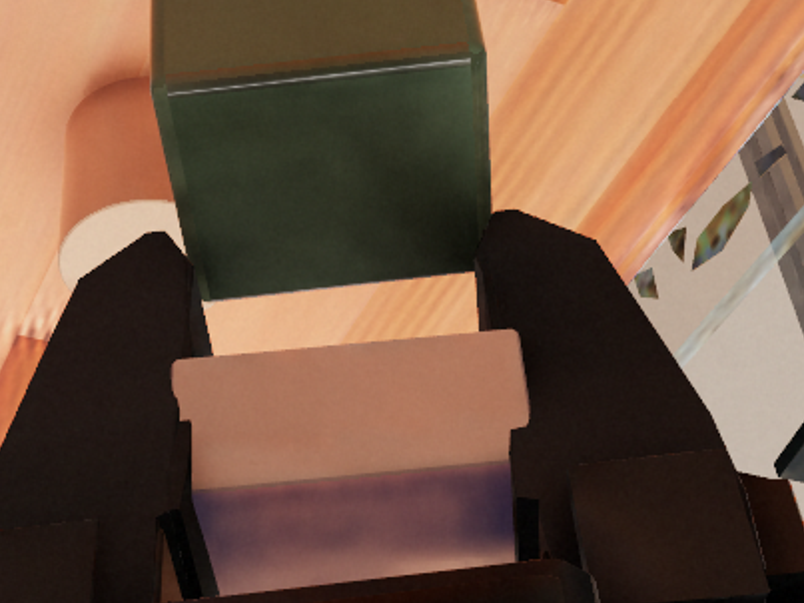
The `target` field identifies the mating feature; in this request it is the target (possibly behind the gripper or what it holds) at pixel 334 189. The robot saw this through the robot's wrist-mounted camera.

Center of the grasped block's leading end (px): (355, 442)
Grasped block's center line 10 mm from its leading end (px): (362, 533)
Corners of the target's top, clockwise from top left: (146, 87), (490, 50), (495, 276), (196, 310)
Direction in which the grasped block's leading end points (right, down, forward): [-0.10, -0.71, 0.69]
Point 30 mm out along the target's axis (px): (362, 446)
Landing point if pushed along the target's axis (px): (339, 291)
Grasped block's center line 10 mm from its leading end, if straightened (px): (365, 533)
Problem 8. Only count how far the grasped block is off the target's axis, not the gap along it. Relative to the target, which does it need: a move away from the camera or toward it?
toward
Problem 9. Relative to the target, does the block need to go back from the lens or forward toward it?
Forward toward the lens, 14 mm.
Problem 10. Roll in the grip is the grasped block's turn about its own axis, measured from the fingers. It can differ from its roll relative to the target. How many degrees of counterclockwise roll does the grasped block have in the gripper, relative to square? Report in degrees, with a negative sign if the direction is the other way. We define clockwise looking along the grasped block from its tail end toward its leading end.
-1
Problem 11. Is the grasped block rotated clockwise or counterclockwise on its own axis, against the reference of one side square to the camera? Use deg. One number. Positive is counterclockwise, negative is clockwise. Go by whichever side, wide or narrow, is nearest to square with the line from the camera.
1
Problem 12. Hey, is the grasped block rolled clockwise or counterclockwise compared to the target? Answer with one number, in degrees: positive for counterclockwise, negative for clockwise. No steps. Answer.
-1
